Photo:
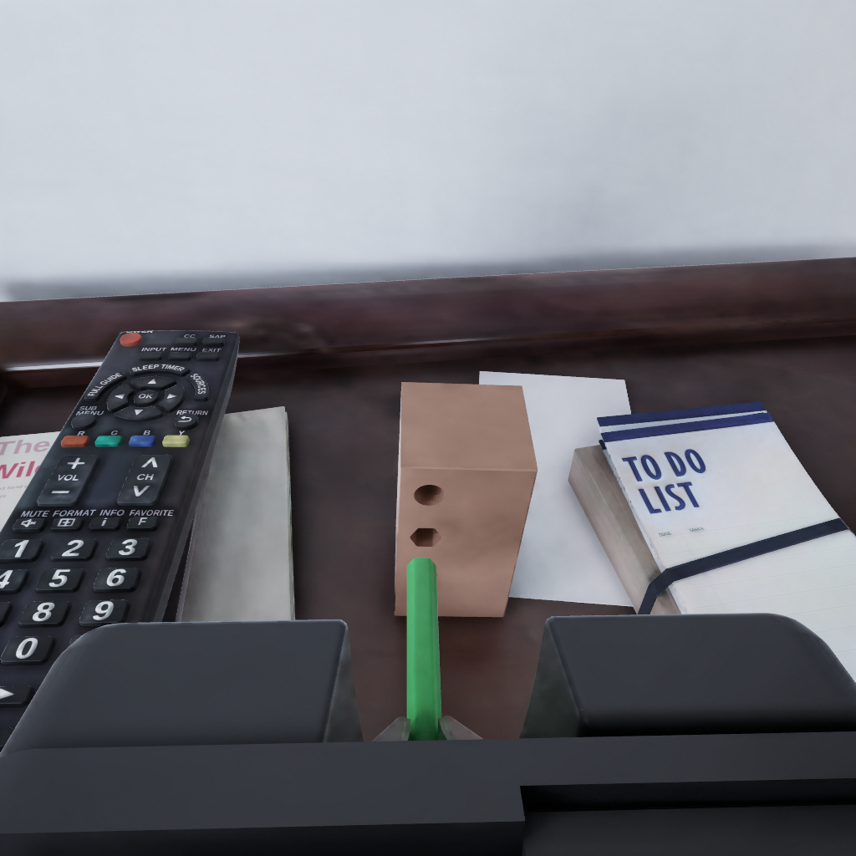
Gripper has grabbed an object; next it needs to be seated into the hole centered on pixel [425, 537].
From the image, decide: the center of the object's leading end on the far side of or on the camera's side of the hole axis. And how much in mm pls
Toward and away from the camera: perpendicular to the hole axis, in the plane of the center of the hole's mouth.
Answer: camera's side, 15.0 mm
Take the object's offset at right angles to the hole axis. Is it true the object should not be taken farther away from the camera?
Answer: No
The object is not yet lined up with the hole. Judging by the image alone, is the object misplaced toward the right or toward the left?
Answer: Toward the left
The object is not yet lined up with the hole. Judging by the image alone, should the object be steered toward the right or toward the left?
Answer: Toward the right
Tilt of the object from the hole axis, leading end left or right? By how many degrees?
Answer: 0°
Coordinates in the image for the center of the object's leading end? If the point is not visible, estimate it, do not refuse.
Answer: (421, 564)
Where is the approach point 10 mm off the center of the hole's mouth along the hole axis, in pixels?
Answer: (426, 564)
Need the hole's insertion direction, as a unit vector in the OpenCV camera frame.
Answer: [-0.02, -0.67, 0.74]
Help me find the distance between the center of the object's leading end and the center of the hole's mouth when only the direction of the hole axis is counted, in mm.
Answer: 21.1 mm
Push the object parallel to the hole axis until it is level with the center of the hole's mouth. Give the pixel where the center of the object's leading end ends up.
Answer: (420, 504)
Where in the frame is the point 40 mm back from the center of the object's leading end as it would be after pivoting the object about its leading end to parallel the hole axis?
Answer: (423, 710)
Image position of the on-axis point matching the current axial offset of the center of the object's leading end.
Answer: (427, 597)
